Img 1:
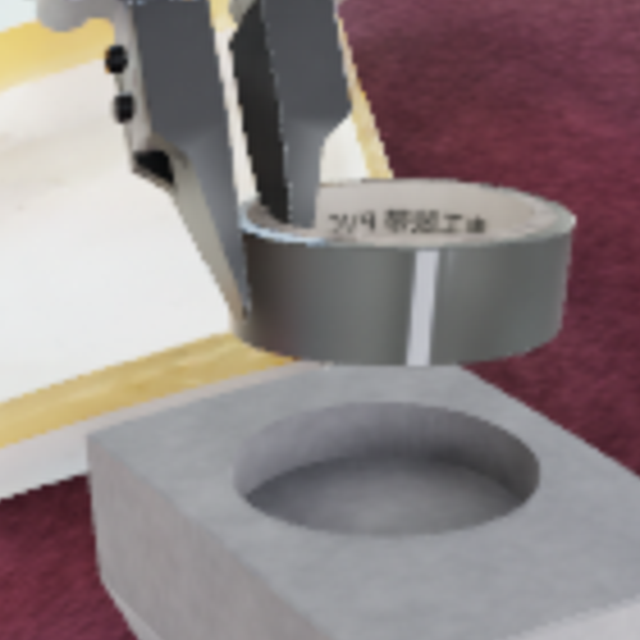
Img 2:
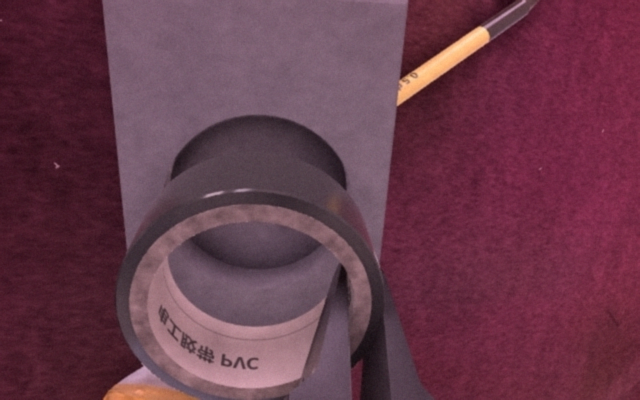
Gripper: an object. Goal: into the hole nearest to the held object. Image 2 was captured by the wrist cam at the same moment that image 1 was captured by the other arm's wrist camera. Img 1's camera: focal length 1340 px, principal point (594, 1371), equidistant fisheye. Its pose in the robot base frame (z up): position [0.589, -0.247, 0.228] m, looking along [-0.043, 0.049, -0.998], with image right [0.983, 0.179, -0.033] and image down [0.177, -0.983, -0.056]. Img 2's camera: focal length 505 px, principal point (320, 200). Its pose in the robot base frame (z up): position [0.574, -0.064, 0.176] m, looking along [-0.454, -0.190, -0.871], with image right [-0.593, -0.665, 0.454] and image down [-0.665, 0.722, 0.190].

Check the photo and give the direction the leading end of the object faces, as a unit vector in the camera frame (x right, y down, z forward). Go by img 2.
[-0.08, -0.43, 0.90]
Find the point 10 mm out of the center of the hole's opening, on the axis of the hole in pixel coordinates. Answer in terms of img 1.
(388, 418)
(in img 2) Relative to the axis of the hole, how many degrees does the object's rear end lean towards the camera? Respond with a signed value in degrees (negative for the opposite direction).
-4
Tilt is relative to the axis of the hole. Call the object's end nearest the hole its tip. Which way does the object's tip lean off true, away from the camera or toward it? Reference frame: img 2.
Toward
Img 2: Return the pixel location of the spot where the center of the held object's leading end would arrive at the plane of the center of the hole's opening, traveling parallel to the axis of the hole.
(258, 210)
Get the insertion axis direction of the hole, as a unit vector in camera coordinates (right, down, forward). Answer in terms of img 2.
[-0.10, -0.37, 0.92]
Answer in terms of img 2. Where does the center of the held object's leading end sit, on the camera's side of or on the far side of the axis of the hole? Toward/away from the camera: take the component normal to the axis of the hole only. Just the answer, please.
Far side
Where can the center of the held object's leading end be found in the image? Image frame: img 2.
(256, 257)
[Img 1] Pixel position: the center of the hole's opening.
(385, 463)
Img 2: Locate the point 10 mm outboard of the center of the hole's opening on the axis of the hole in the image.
(259, 221)
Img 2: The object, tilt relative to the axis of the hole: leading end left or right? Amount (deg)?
Right, 1°
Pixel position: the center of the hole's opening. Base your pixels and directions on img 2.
(259, 208)
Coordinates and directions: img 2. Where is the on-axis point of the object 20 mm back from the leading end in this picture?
(253, 307)
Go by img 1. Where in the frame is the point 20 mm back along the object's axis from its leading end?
(400, 216)
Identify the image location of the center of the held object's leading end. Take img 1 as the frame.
(395, 318)
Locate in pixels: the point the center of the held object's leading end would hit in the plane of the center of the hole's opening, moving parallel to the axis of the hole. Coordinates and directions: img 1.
(385, 461)
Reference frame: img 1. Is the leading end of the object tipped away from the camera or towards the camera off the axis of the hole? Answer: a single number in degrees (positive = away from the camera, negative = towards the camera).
-4
